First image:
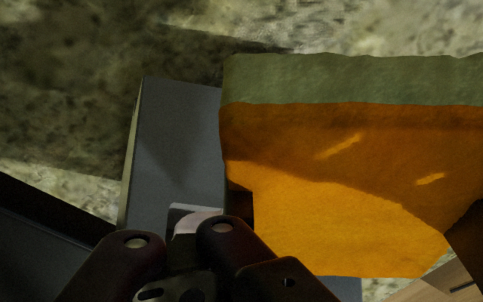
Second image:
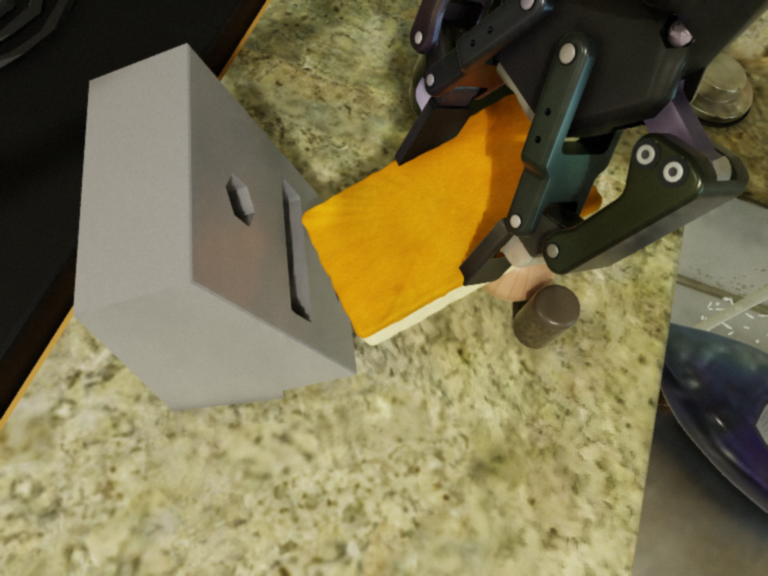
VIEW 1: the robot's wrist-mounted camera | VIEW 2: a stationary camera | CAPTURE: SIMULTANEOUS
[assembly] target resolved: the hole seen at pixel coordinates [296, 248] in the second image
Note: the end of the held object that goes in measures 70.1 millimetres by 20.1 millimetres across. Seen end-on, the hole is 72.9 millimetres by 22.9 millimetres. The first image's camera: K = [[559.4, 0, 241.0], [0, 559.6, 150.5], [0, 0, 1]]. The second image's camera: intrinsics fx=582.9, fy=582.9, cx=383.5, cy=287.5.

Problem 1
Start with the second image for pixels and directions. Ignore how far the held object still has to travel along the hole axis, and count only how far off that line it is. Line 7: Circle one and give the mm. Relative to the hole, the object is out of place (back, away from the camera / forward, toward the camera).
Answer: Forward, toward the camera, 19.5 mm
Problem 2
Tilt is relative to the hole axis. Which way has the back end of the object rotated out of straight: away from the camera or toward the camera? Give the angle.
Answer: Away from the camera, 11°
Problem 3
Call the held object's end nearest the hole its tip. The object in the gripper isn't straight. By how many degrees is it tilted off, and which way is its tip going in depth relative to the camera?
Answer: 11°, tip toward the camera
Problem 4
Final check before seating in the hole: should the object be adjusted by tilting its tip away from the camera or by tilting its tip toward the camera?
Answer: It should be adjusted by tilting its tip 11° away from the camera.
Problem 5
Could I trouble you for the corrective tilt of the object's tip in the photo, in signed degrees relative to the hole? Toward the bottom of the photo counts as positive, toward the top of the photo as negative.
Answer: -14°
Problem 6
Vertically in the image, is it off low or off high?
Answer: Low
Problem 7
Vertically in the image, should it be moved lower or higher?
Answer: Higher
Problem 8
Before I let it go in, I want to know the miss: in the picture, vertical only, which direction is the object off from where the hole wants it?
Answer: Down
